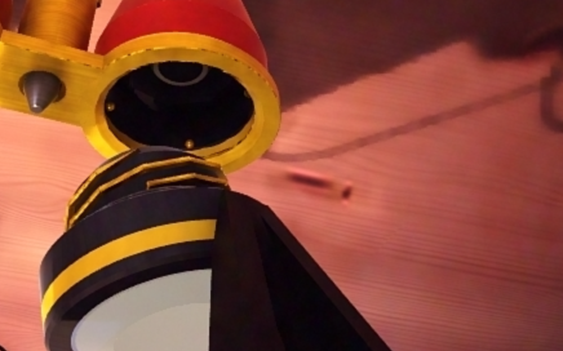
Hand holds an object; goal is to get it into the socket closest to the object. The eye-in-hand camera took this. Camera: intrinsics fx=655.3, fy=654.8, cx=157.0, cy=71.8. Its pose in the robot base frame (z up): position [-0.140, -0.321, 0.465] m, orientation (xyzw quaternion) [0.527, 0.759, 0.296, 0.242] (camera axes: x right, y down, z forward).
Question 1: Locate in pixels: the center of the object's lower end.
[142, 182]
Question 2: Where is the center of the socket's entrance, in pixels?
[178, 121]
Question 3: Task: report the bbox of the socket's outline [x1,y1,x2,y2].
[97, 63, 261, 170]
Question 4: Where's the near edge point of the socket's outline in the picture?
[183, 62]
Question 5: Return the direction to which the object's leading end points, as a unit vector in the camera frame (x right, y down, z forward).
[-0.21, -0.69, 0.69]
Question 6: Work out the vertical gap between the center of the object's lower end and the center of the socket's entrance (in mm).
23.5
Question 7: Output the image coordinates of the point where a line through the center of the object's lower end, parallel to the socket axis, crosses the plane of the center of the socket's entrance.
[149, 108]
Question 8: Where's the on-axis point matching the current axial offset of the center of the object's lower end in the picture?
[175, 195]
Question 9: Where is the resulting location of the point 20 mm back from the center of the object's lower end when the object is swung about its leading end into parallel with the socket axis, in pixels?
[135, 258]
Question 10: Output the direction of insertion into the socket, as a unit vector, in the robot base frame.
[0.00, 0.00, -1.00]
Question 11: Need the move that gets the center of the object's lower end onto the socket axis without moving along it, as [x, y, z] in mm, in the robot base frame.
[1.8, 8.9, 0.0]
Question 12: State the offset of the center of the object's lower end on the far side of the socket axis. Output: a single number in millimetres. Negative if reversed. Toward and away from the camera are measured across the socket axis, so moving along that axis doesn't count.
-4.4
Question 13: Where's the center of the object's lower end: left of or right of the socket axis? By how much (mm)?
8.0 mm left
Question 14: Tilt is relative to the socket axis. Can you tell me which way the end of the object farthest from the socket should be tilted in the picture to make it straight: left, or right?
Left
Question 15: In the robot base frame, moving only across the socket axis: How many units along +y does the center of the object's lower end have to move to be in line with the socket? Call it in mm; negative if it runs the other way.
8.9
